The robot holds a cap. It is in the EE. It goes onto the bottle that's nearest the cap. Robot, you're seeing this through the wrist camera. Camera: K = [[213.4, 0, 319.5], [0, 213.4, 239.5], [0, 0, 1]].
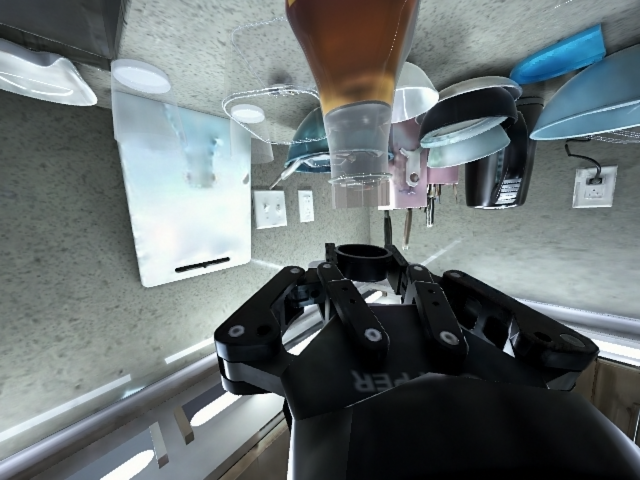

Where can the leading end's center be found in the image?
[362, 249]
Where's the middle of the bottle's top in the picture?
[360, 207]
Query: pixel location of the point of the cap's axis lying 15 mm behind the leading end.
[361, 269]
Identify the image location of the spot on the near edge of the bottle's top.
[360, 207]
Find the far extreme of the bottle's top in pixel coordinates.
[360, 206]
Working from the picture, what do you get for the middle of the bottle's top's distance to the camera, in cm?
13.9 cm
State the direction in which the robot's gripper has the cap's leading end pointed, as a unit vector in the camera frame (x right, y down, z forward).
[0.02, -0.98, -0.21]
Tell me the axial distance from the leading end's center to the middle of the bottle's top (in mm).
30.8 mm
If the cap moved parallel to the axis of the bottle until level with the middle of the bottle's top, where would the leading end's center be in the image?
[361, 206]
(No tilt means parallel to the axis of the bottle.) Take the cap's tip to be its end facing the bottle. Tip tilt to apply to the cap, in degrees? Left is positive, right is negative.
+5°
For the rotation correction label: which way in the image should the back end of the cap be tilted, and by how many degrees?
Right, 5°
